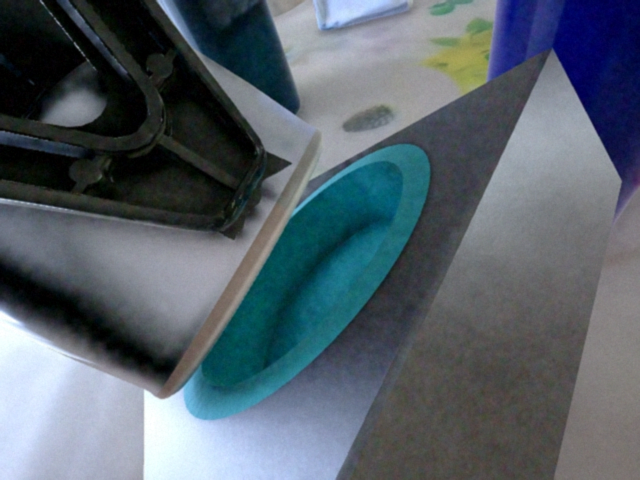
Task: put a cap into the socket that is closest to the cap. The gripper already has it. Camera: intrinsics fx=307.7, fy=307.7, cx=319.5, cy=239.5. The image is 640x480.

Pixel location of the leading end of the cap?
(250, 256)

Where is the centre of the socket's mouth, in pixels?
(292, 256)

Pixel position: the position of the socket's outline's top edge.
(373, 162)

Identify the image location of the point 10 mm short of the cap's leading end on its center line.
(215, 236)

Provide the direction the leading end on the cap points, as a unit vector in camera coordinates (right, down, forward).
[0.83, 0.50, 0.23]

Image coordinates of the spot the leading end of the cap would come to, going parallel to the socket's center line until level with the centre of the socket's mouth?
(278, 279)

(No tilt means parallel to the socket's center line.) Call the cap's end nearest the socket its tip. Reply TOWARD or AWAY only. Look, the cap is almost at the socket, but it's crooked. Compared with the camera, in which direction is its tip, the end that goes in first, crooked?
TOWARD

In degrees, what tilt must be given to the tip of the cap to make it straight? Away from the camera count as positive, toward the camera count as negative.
+7.1°

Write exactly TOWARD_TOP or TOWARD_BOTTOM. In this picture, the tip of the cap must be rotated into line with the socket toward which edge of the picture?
TOWARD_BOTTOM

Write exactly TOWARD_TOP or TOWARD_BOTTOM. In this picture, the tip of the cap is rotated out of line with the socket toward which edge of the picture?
TOWARD_TOP

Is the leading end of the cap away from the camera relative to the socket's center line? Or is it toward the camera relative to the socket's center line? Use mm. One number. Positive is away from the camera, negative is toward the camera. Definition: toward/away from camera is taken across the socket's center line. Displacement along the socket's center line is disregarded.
-3.5

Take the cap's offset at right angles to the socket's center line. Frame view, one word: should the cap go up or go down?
up
